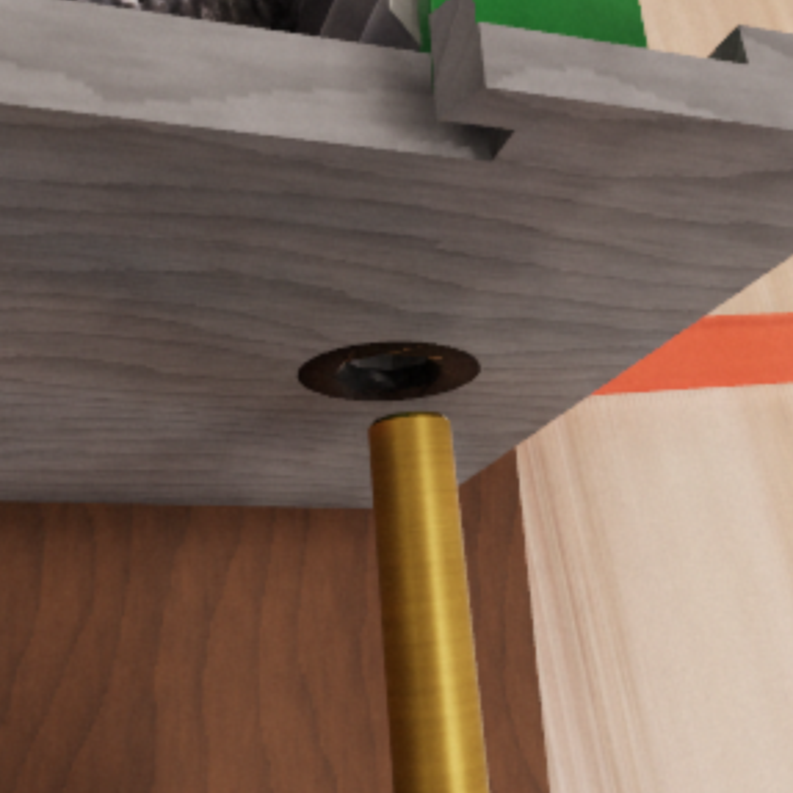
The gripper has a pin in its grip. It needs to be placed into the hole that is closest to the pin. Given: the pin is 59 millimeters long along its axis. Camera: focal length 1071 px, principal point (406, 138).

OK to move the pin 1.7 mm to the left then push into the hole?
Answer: Not yet. Tilt the pin's tail end 4° to the left and 3° nearer to the camera, pivoting on its leading end. Then make that move, and guide it straight in.

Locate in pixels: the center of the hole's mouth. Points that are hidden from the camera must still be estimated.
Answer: (389, 371)

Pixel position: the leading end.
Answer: (408, 420)

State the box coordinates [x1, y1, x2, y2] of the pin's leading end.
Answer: [367, 409, 449, 430]

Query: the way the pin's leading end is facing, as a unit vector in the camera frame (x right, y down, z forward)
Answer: [-0.09, -0.88, 0.46]

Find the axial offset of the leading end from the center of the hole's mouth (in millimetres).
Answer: 4.7

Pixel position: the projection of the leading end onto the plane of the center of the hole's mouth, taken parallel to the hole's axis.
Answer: (407, 372)

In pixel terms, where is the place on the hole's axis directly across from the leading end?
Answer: (390, 419)
